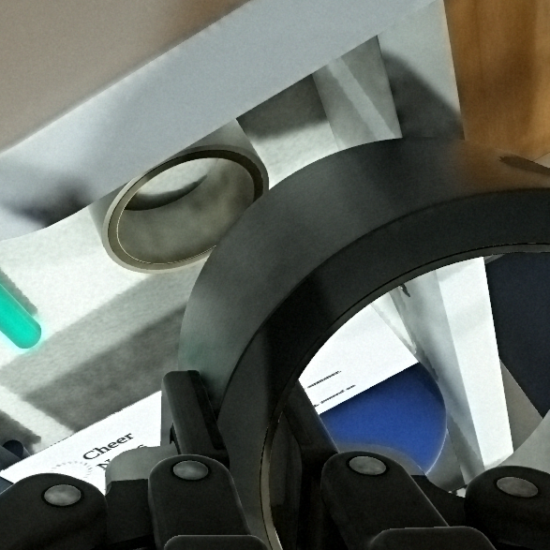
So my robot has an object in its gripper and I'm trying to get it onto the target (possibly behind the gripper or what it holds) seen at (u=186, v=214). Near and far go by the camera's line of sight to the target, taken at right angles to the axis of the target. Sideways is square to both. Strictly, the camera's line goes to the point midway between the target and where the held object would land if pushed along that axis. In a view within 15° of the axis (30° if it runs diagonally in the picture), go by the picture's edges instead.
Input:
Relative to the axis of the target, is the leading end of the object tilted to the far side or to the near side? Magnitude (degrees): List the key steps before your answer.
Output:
If it were straight, the object would be seen about 66° from end-on
It's seen about 31° from end-on
Its rear end leans 66 - 31 = 35° to the near side, so its leading end points to the far side
Answer: far side, 35°
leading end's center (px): x=396, y=353
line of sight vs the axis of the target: 52°
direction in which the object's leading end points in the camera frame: [0.00, -0.34, 0.94]
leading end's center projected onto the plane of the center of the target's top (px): x=275, y=164
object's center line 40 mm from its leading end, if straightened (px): x=500, y=516
